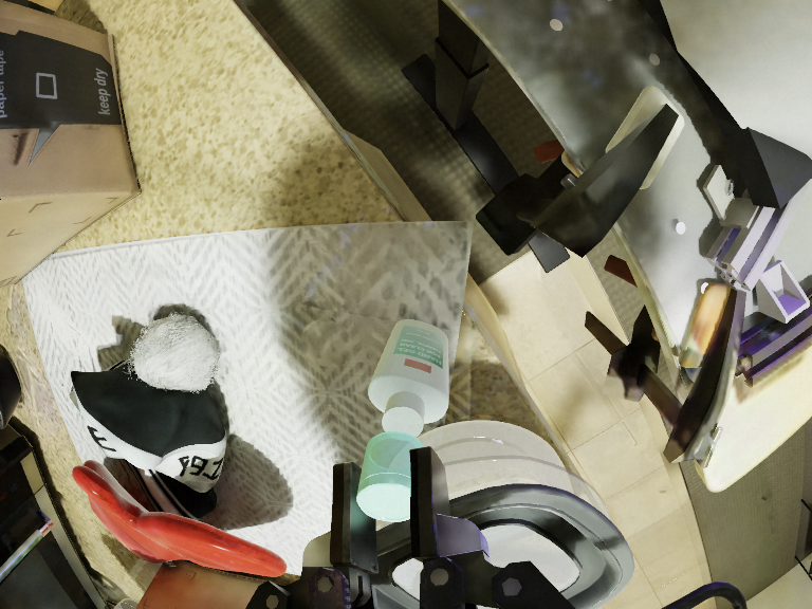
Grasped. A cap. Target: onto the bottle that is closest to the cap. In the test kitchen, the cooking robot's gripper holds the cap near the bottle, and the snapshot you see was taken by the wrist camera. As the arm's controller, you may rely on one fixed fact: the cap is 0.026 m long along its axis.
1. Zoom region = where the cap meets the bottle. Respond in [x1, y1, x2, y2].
[280, 360, 460, 540]
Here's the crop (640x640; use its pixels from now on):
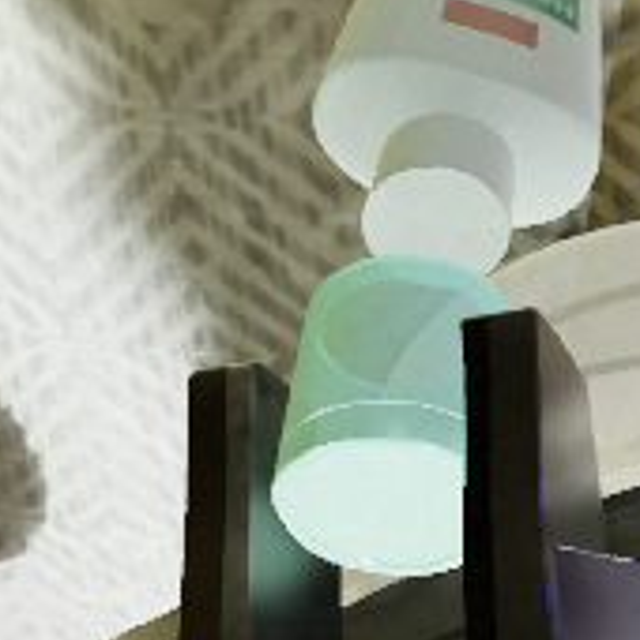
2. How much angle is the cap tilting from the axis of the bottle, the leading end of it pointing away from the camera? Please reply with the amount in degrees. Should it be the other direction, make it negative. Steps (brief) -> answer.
If it were straight, the cap would be seen about 39° from end-on
It's seen about 46° from end-on
Its tail end leans 46 - 39 = 7° further from the camera, so its leading end points nearer to the camera
Answer: -7
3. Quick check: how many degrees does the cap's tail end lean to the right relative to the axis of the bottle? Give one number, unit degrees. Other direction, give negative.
4
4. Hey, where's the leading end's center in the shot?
(411, 326)
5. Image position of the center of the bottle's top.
(435, 228)
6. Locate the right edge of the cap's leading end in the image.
(515, 341)
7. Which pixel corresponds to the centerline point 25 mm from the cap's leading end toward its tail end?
(391, 509)
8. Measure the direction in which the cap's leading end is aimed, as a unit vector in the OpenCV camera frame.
[0.05, -0.40, 0.91]
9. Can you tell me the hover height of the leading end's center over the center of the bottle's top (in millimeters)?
19.4 mm
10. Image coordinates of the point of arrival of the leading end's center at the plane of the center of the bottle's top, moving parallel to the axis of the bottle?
(431, 227)
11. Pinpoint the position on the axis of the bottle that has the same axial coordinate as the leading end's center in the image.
(415, 327)
